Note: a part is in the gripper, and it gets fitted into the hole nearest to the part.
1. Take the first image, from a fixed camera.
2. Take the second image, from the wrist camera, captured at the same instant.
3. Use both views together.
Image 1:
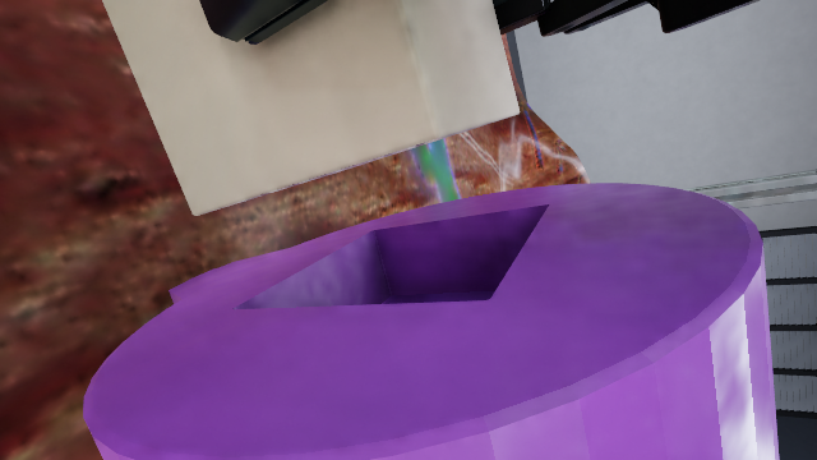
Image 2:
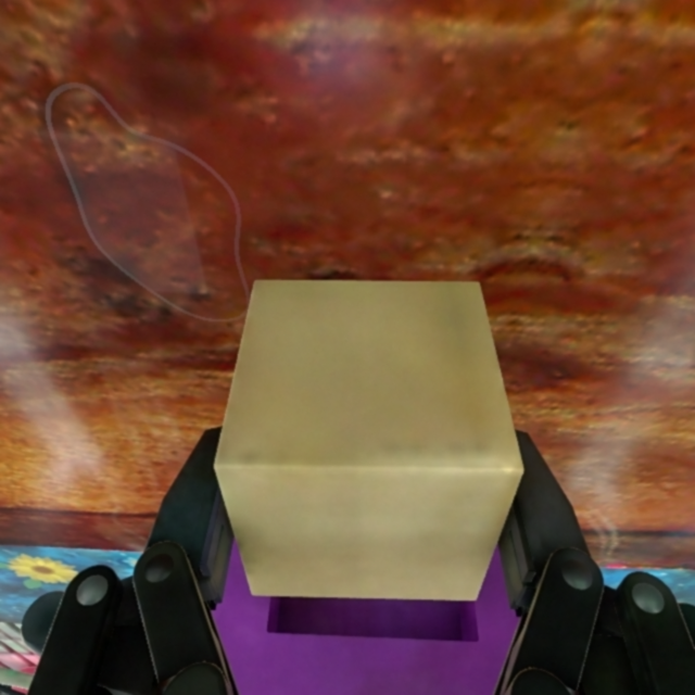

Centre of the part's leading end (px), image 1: (375, 160)
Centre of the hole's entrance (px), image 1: (407, 251)
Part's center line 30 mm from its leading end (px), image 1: (333, 31)
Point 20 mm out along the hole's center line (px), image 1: (388, 176)
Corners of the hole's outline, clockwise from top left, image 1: (231, 309), (373, 230), (549, 204), (489, 301)
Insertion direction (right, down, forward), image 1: [0.25, 0.95, 0.20]
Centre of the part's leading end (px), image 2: (363, 500)
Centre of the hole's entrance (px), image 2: (372, 536)
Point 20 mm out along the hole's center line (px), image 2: (375, 507)
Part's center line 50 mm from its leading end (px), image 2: (366, 389)
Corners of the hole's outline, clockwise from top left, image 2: (287, 452), (458, 458), (479, 641), (265, 632)
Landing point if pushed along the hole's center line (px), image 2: (360, 536)
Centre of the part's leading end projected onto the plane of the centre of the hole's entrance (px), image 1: (401, 256)
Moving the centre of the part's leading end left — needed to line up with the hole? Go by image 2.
No
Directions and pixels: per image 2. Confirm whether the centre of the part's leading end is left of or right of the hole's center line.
Left
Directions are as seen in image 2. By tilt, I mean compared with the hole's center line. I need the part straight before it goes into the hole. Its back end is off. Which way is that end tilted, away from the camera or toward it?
Away from the camera.
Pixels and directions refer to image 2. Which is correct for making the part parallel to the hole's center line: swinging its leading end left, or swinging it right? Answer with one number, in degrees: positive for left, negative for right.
+1
